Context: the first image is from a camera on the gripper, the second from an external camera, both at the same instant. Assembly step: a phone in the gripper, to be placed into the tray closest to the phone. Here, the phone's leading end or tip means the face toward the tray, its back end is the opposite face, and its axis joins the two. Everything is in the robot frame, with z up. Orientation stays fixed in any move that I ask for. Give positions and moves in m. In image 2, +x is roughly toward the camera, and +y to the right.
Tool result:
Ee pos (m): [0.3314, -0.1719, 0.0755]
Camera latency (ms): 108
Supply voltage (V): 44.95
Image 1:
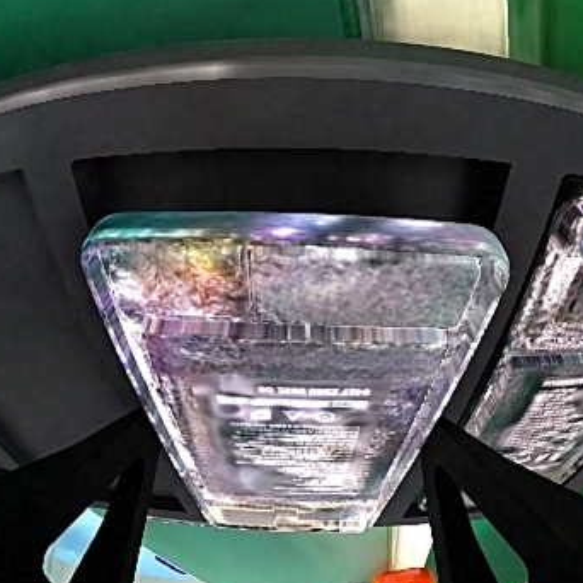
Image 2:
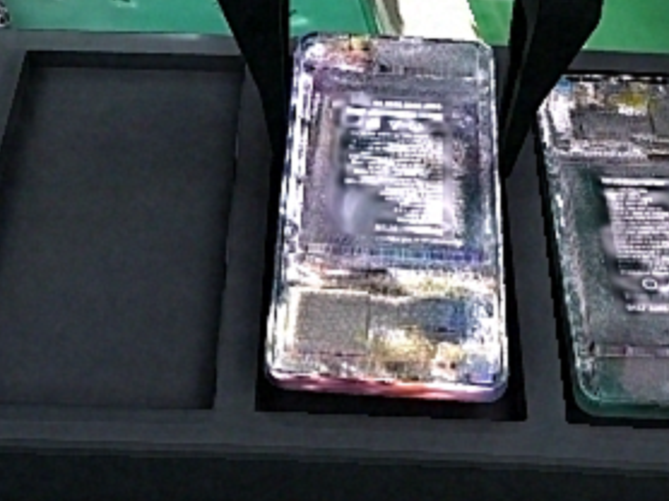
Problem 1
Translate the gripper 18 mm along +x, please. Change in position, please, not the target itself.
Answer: [0.0180, 0.0000, 0.0000]
